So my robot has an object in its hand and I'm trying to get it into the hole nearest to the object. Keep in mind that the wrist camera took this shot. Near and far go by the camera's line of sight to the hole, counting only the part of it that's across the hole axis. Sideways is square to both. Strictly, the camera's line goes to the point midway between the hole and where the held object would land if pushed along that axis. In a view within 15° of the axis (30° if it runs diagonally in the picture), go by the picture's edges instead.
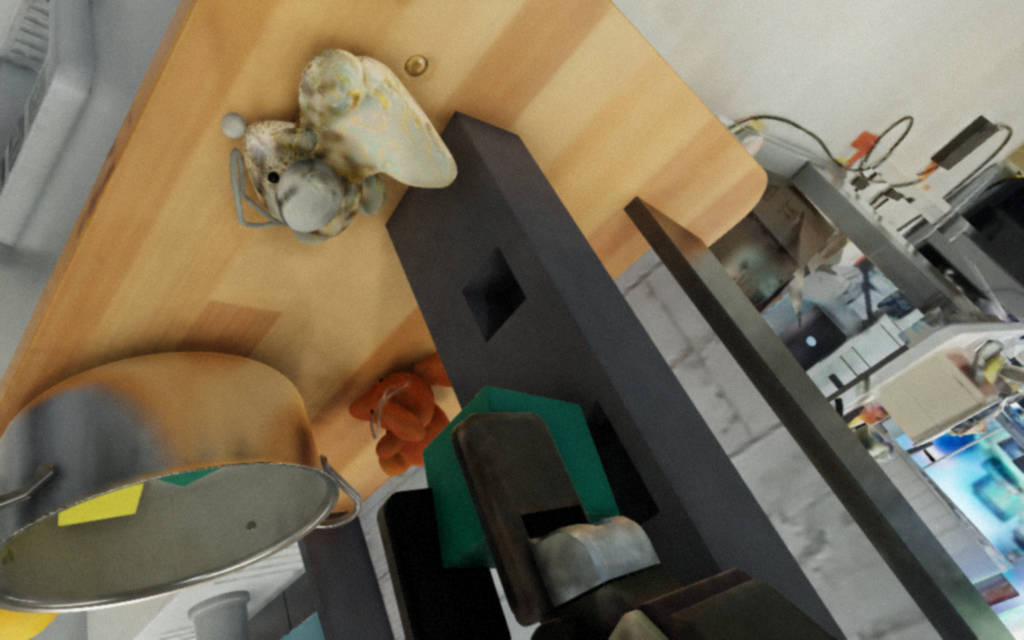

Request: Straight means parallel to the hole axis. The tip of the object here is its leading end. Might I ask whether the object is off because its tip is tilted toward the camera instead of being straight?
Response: Yes

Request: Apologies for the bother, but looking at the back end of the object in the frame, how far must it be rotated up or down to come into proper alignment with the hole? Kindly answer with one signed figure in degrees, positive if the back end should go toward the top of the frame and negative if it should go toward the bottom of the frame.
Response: -12°

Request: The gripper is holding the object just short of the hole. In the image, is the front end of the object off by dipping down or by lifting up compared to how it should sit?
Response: down

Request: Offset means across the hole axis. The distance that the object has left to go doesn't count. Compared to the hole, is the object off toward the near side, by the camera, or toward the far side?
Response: Toward the far side, 1 mm.

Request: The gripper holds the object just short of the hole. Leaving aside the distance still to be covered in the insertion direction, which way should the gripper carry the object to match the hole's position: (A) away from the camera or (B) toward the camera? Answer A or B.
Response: B

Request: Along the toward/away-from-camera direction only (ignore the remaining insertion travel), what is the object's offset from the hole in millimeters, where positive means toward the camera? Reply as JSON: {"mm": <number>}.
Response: {"mm": -1}

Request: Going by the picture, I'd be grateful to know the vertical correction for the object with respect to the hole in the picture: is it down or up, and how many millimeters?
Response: Down, 1 mm

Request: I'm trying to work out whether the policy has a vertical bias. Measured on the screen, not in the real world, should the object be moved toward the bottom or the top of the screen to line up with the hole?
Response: Bottom

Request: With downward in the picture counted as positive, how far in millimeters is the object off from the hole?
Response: -1 mm
